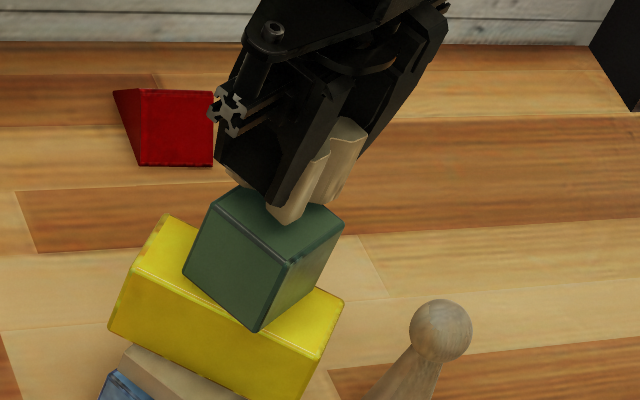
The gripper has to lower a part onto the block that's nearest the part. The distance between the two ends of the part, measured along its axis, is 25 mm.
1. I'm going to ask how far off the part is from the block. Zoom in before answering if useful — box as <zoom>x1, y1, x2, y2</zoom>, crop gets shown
<zoom>150, 80, 400, 330</zoom>
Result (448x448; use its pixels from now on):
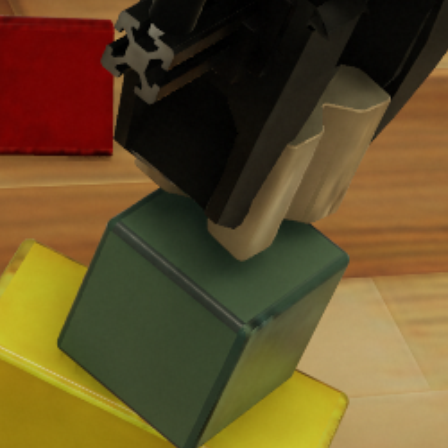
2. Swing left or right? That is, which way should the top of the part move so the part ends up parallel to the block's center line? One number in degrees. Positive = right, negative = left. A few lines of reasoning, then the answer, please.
Leading end at (237, 187)
10 mm back along its center line: (257, 141)
If it were straight, that would be at (257, 141)
The difference has a component of 0.6 px left
At about 6.45 px/mm, that's 0.6 / 6.45 = 0.1 mm
Its top leans asin(0.1 / 10) = 1° that way, so its leading end points right
Final answer: 1
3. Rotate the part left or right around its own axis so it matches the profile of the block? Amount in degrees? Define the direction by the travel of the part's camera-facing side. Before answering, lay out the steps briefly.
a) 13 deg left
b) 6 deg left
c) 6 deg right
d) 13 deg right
Across its leading end, its midline runs from (183, 137) to (291, 237)
Matched to the block, that would run from (178, 140) to (296, 234)
So it's rolled about 6° left
Final answer: c
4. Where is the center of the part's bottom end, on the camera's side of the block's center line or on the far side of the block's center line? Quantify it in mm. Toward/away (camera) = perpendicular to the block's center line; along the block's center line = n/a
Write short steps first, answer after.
Leading end at (237, 187), block at (232, 236)
Gap along the axis ≈ 2.5 mm
Pushed straight on, it lands at (232, 197)
Its miss has a component of 34.7 px away from the camera
Scale that way ≈ 4.11 px/mm
Offset = 34.7 / 4.11 = 8.4 mm
Final answer: far side, 8.4 mm
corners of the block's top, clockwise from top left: (106, 217), (218, 145), (355, 254), (248, 333)
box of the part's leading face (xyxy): [130, 113, 341, 264]
